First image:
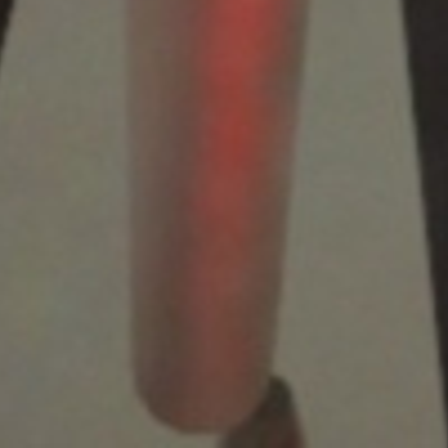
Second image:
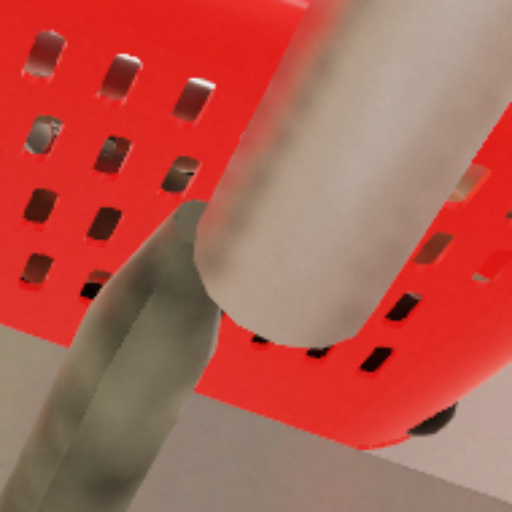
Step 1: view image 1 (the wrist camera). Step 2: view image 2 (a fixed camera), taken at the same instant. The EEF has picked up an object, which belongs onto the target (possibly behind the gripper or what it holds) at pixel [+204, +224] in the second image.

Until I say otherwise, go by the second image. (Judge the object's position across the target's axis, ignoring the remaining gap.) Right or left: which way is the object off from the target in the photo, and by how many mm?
Right, 5.8 mm

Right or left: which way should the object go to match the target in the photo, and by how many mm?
Left, 5.8 mm

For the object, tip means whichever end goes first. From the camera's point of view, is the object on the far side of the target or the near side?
The near side

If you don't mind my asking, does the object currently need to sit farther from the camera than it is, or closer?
farther

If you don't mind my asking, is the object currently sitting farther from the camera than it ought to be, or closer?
closer
